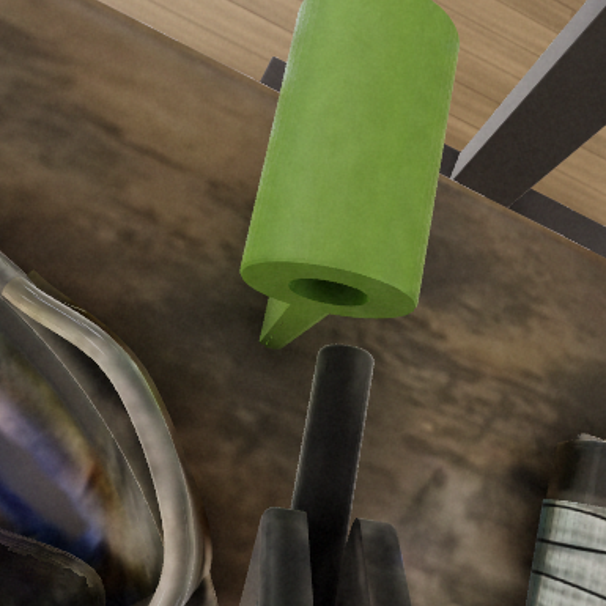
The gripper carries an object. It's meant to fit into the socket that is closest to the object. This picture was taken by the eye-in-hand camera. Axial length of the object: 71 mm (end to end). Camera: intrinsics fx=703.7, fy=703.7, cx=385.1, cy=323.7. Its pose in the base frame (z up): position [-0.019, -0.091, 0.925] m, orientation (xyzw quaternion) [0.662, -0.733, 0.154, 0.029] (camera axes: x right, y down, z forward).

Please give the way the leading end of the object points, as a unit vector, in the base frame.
[0.96, -0.28, -0.03]
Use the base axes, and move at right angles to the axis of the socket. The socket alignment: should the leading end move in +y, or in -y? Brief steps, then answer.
Move right ≈ -5.1 mm, along [-0.29, -0.95, 0.14]
Move away from the camera ≈ -2.4 mm, along [-0.04, -0.14, -0.99]
y: -5.1 × -0.95 + -2.4 × -0.14 = 5.2 mm
So: +y
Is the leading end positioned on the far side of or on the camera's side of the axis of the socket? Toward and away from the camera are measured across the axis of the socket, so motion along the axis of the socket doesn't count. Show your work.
Leading end at (347, 349), socket at (328, 293)
Gap along the axis ≈ 8.8 mm
Pushed straight in, it lands at (356, 301)
Its miss has a component of 3.5 px away from the camera
Scale that way ≈ 1.45 px/mm
Offset = 3.5 / 1.45 = 2.4 mm
So: Far side
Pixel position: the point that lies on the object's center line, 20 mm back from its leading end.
(328, 463)
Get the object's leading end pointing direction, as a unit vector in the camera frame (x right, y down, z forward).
[0.15, -0.95, 0.26]
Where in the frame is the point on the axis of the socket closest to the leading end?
(319, 341)
